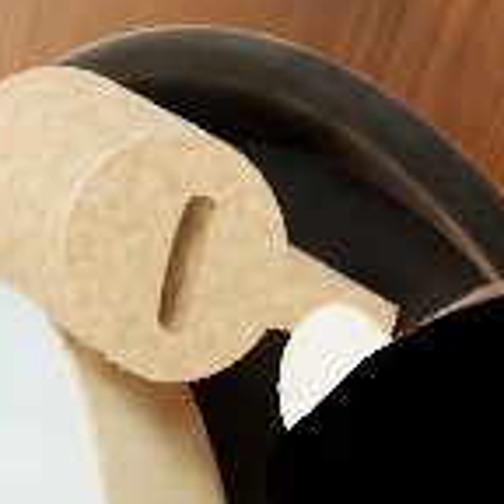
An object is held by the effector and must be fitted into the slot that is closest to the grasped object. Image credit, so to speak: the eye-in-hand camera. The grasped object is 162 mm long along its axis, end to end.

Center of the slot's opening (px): (183, 264)
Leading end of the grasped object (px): (293, 346)
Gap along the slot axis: 43.5 mm

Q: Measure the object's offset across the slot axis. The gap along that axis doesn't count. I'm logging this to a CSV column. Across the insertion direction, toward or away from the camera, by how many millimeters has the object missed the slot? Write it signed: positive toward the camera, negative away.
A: 8.6

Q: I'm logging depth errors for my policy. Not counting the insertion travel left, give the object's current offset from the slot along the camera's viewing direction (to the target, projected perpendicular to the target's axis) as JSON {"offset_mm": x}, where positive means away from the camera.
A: {"offset_mm": -8.6}

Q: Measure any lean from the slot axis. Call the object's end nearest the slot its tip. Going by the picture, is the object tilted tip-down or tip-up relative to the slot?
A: tip-up

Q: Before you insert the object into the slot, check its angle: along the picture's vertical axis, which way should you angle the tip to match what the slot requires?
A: Down

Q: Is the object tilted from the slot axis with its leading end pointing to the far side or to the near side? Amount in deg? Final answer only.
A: 0°
